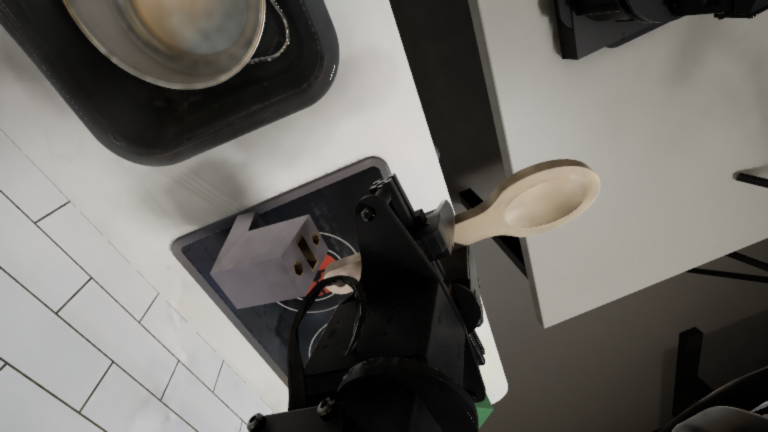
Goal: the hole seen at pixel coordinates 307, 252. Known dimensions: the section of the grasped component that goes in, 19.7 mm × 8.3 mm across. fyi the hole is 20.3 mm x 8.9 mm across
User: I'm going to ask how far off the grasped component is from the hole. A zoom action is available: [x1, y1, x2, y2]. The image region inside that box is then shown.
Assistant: [250, 210, 410, 370]
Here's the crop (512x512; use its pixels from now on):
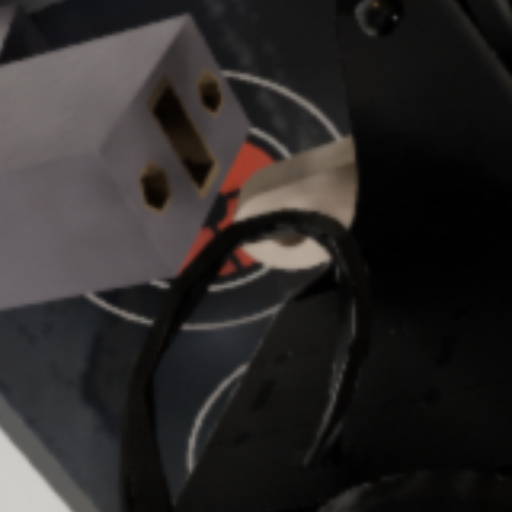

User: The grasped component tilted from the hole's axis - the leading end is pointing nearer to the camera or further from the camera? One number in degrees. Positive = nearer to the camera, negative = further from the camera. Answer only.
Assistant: 1

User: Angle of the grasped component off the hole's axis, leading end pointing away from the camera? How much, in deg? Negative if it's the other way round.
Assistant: -1

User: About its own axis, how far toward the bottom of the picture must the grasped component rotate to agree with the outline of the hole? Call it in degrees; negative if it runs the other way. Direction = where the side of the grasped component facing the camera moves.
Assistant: -4

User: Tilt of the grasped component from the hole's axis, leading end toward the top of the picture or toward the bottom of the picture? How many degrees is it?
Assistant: down, 9°

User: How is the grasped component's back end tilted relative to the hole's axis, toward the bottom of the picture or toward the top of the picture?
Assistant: up

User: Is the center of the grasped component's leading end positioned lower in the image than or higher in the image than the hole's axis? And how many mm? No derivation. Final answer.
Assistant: lower, 20.4 mm

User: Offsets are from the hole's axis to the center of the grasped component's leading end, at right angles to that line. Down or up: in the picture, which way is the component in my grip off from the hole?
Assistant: down

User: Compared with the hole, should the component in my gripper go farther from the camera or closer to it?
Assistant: It should go farther from the camera.

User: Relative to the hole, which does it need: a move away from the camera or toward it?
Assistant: away

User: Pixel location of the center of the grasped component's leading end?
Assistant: (244, 233)

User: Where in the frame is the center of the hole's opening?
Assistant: (184, 137)

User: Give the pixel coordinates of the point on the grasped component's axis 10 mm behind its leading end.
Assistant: (290, 216)

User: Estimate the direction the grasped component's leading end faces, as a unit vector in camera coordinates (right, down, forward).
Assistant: [-0.88, 0.38, 0.28]

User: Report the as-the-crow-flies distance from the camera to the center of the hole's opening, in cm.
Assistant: 22.2 cm

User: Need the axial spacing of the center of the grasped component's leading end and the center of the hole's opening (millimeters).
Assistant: 13.3 mm

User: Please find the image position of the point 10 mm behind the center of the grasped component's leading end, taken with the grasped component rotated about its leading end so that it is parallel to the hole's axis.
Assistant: (292, 224)

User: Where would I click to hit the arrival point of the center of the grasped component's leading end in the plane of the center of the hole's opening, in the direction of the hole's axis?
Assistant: (184, 245)
